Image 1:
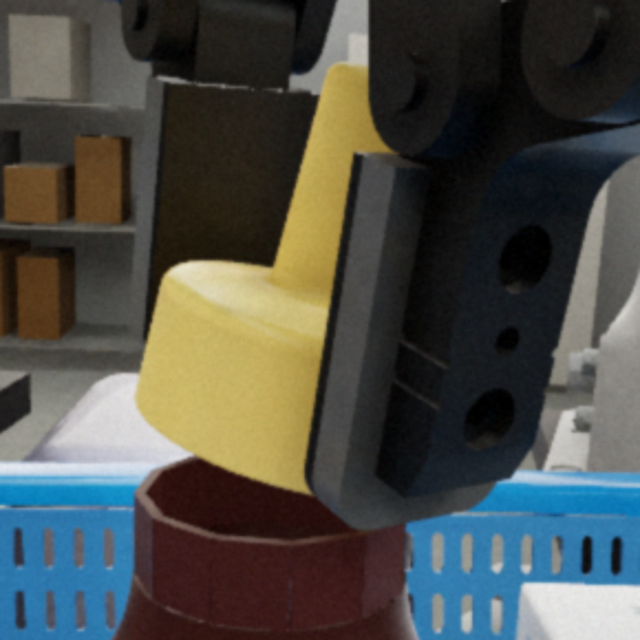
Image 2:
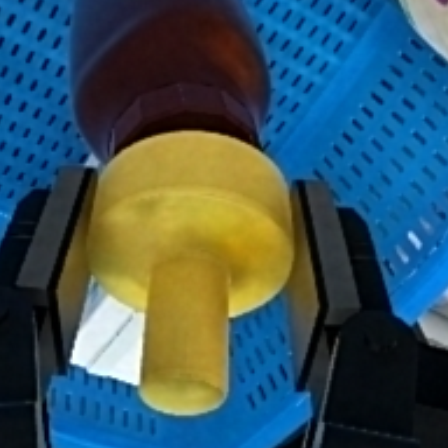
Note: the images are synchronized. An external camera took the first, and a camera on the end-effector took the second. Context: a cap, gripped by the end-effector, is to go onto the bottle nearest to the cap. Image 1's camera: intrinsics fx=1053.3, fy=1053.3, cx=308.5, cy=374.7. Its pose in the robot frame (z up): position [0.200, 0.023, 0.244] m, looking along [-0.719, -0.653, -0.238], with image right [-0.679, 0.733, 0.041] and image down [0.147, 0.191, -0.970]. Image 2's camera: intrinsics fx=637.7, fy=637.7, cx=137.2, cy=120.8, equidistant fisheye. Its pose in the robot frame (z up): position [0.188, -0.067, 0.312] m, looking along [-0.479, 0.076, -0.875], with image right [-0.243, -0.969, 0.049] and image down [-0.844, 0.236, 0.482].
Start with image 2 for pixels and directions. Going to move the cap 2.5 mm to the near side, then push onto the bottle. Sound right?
Not yet. Tilt the cap's tail end 9.9 degrees right and 8.1 degrees to the near side, pivoting on its leading end. Then make that move, and push it straight on.
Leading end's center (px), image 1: (292, 432)
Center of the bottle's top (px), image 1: (273, 490)
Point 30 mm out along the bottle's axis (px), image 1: (281, 253)
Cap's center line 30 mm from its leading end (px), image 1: (357, 200)
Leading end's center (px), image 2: (192, 204)
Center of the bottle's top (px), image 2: (189, 175)
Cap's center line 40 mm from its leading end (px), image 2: (183, 375)
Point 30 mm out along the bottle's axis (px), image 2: (208, 268)
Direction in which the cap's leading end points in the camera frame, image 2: [0.09, -0.62, 0.78]
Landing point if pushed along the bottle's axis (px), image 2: (188, 184)
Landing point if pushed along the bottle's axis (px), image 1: (290, 487)

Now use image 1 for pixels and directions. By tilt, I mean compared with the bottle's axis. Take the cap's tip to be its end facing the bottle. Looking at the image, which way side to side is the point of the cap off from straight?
Left

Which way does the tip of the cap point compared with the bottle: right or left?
Left

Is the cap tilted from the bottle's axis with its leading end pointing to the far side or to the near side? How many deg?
Far side, 1.5 degrees
